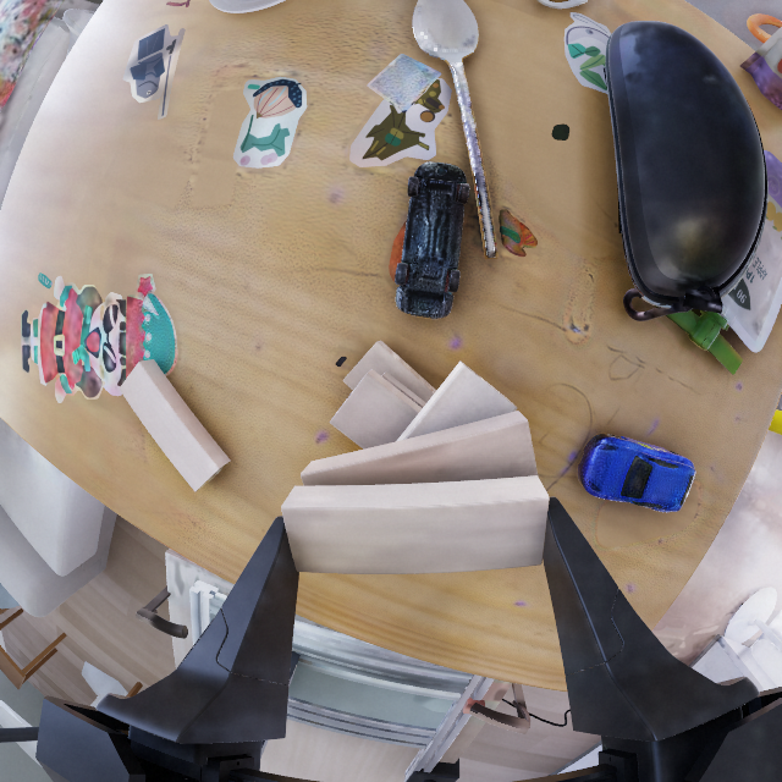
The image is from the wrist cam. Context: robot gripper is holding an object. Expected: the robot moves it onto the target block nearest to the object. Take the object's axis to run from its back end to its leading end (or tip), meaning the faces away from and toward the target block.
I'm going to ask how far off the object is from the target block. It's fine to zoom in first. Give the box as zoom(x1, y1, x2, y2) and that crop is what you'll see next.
zoom(260, 310, 670, 720)
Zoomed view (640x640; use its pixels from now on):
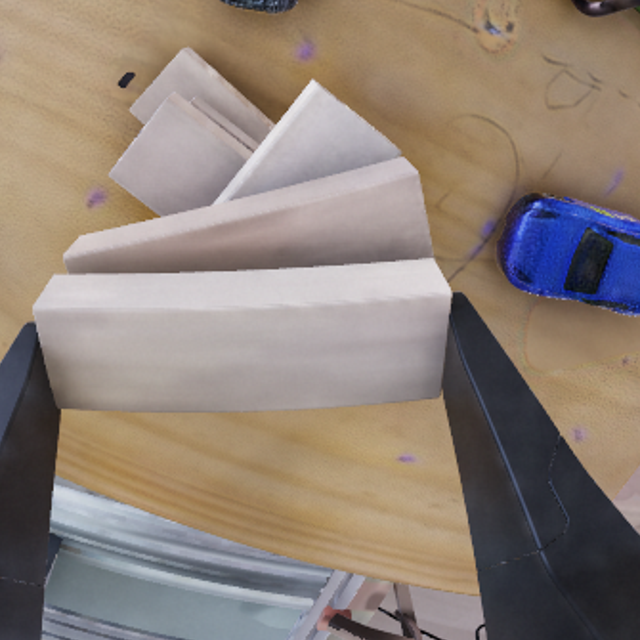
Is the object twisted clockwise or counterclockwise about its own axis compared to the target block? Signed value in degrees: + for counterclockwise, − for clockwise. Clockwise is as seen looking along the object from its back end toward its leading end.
-11
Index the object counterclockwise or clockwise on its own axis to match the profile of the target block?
counterclockwise
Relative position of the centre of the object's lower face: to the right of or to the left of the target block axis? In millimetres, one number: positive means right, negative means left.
-0.3
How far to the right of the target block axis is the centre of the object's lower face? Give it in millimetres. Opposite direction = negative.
-0.3
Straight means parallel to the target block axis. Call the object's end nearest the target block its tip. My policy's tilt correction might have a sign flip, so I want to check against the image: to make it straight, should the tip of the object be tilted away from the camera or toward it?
The tip should be tilted away from the camera.
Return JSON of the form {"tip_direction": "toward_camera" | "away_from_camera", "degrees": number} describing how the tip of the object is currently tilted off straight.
{"tip_direction": "toward_camera", "degrees": 5}
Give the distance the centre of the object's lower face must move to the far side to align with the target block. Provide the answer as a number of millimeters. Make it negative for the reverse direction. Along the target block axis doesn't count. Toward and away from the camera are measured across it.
-8.9
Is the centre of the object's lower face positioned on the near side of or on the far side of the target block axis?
far side
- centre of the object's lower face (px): (244, 322)
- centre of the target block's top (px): (249, 272)
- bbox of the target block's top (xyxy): [59, 168, 439, 357]
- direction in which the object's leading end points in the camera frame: [0.08, -0.24, 0.97]
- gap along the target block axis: 5.1 mm
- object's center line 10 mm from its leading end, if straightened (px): (242, 346)
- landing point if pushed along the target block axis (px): (245, 311)
